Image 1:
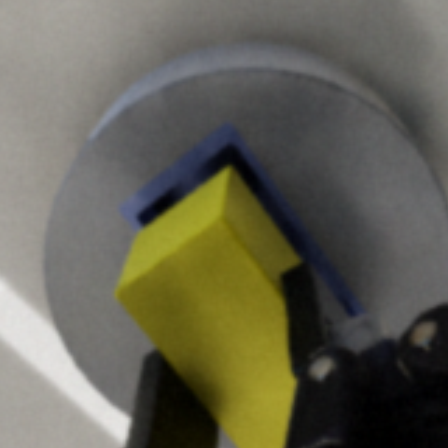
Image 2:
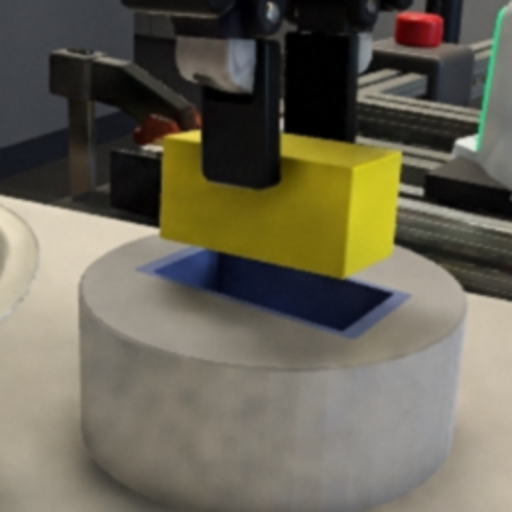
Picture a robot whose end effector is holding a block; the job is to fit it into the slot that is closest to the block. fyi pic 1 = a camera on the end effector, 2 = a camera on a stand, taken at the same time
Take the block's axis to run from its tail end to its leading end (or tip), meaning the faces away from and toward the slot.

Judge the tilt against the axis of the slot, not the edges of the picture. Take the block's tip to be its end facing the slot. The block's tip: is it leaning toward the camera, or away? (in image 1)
toward
